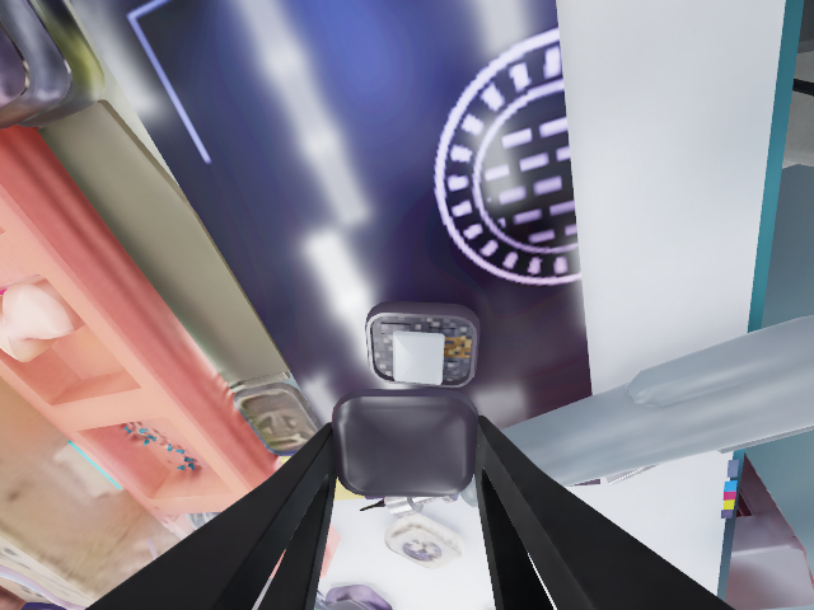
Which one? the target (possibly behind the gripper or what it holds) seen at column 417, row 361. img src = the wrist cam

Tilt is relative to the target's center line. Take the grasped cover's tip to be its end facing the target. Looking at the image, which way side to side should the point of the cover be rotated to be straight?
Right
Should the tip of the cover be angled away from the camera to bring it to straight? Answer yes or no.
no
